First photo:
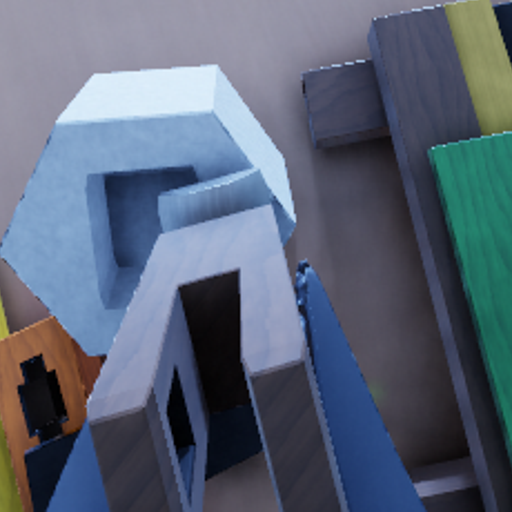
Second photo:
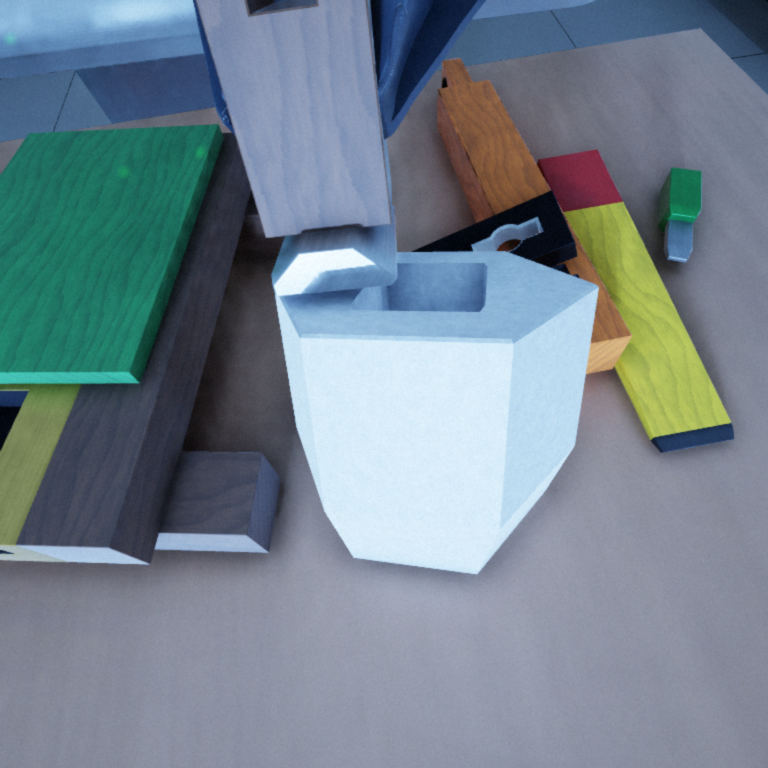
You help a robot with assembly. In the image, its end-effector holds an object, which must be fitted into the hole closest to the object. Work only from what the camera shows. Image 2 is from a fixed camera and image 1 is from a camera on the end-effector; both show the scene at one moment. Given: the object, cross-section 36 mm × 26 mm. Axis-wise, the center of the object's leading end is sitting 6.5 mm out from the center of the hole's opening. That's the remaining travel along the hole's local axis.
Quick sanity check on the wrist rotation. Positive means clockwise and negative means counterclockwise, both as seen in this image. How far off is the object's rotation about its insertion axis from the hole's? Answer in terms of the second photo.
-10°

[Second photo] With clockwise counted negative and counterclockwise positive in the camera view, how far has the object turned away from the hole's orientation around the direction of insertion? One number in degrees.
+10°

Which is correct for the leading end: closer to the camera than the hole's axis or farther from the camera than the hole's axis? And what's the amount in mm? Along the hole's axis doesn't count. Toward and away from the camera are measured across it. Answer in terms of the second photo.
5.7 mm farther

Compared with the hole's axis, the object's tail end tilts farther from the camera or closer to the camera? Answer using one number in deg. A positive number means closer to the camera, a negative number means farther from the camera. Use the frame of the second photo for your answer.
+14

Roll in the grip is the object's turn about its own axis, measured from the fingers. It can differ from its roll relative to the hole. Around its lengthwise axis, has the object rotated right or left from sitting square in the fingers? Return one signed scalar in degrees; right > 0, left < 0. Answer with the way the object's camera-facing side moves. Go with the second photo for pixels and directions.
+13

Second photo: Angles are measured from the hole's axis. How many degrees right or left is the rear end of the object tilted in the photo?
4° left.

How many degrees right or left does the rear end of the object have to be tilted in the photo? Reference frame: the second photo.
4° right.
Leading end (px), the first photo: (227, 251)
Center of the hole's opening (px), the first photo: (148, 239)
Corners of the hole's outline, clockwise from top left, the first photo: (83, 174), (196, 164), (209, 300), (101, 310)
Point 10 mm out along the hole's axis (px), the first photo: (142, 262)
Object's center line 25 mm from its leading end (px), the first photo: (226, 291)
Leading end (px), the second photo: (341, 254)
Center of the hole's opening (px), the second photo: (425, 283)
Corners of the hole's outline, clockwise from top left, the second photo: (383, 263), (487, 262), (484, 312), (345, 310)
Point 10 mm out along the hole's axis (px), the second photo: (424, 238)
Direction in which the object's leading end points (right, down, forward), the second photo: [0.12, 0.74, 0.66]
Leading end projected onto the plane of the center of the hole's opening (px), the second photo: (343, 281)
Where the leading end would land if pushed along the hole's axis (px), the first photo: (228, 237)

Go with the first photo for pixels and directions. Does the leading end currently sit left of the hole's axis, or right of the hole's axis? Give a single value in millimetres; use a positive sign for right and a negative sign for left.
+19.7

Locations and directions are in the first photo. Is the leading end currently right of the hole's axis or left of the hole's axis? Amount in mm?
19.7 mm right
